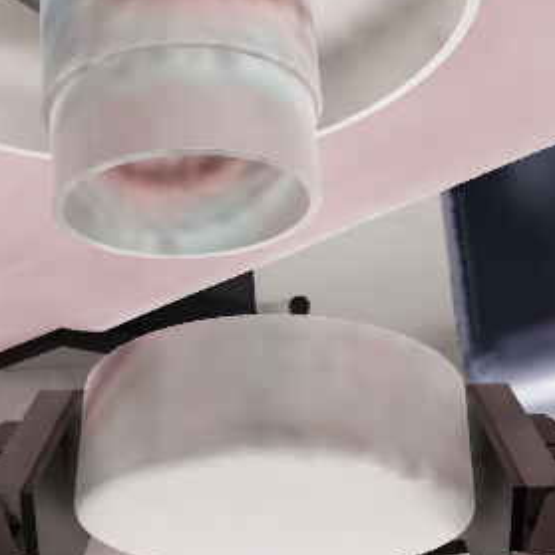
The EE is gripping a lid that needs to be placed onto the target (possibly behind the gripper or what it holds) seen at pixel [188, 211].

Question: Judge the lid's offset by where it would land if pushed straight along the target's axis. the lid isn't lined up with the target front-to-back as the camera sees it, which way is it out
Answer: forward, toward the camera

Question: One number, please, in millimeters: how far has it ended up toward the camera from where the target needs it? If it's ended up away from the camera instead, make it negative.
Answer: +13.0 mm

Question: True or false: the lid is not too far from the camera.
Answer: True

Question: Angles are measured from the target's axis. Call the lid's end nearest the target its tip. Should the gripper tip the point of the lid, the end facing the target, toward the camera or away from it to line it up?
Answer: Toward the camera

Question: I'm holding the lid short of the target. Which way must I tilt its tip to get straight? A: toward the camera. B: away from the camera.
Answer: A

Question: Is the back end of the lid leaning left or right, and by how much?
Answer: Left, 5°

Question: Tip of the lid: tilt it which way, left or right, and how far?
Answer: 5° to the left

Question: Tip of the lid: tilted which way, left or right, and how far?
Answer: 5° to the right

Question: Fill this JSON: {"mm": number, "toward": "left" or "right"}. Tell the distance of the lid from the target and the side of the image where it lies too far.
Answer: {"mm": 11.8, "toward": "right"}

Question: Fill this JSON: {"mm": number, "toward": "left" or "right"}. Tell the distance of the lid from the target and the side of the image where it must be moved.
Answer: {"mm": 11.8, "toward": "left"}
